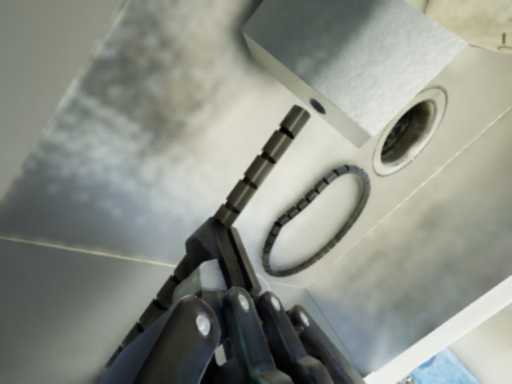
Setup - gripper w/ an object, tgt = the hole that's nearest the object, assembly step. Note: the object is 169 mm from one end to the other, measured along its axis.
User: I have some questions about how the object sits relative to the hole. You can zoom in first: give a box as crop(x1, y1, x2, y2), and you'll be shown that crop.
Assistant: crop(230, 60, 350, 180)
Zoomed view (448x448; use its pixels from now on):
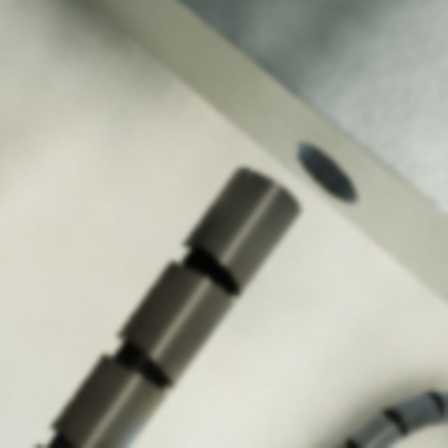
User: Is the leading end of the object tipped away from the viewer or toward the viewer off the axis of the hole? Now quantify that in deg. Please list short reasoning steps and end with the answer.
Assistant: If it were straight, the object would be seen about 76° from end-on
It's seen about 66° from end-on
Its rear end leans 76 - 66 = 10° toward the viewer, so its leading end points away from the viewer
Answer: away, 10 deg
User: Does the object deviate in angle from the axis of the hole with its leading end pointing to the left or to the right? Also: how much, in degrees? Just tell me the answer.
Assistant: left, 6 deg
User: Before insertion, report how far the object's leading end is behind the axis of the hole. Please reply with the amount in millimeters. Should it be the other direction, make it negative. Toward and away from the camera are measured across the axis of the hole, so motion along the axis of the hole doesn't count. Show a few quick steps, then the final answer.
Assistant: Leading end at [272, 185], hole at [325, 173]
Gap along the axis ≈ 7.3 mm
Pushed straight in, it lands at [311, 142]
Its miss has a component of 12.1 px toward the viewer
Scale that way ≈ 2.48 px/mm
Offset = 12.1 / 2.48 = 4.9 mm
Answer: -4.9
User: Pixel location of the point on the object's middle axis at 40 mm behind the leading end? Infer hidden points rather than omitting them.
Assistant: [100, 422]
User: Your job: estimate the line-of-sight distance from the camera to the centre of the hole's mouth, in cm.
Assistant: 11.9 cm
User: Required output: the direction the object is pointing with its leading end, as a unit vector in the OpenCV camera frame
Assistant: [0.59, -0.81, -0.03]
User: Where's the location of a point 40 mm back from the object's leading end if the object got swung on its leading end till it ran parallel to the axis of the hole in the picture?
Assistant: [77, 402]
